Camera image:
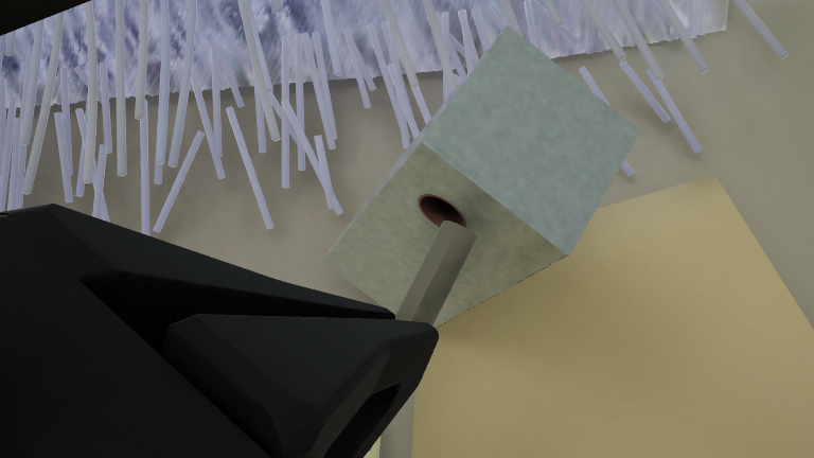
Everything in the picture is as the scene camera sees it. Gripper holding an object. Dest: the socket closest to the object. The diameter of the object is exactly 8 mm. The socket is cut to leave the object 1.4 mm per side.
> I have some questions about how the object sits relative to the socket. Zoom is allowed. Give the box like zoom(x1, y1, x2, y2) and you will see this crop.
zoom(380, 150, 550, 320)
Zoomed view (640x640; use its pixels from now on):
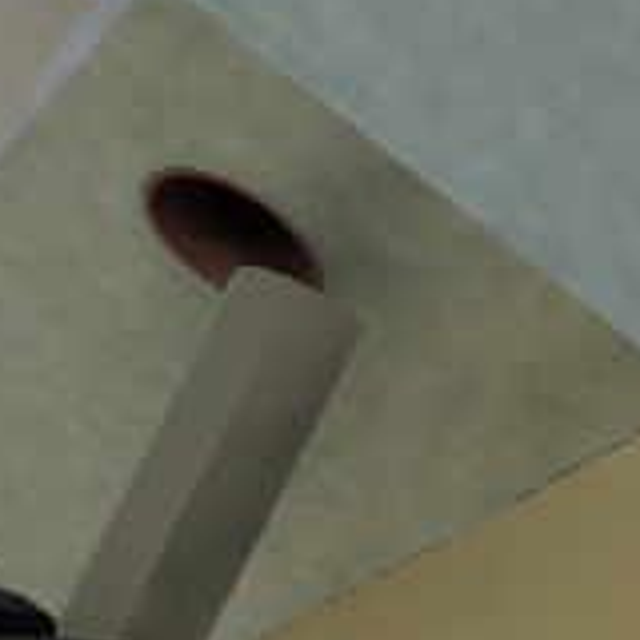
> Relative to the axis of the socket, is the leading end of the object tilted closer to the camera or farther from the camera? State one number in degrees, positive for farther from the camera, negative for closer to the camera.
-16
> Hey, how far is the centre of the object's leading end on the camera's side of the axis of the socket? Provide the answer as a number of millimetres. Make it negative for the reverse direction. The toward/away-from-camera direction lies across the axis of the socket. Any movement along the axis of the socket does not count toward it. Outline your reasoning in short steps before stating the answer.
Leading end at (302, 297), socket at (231, 239)
Gap along the axis ≈ 3.1 mm
Pushed straight in, it lands at (328, 257)
Its miss has a component of 39.2 px closer to the camera
Scale that way ≈ 8.33 px/mm
Offset = 39.2 / 8.33 = 4.7 mm
Final answer: 4.7
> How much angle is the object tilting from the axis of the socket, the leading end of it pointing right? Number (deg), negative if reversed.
-7
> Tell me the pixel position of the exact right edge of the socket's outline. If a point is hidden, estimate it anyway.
(308, 291)
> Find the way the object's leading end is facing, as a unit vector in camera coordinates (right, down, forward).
[0.45, -0.87, 0.17]
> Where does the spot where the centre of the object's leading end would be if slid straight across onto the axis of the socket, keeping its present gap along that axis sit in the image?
(204, 278)
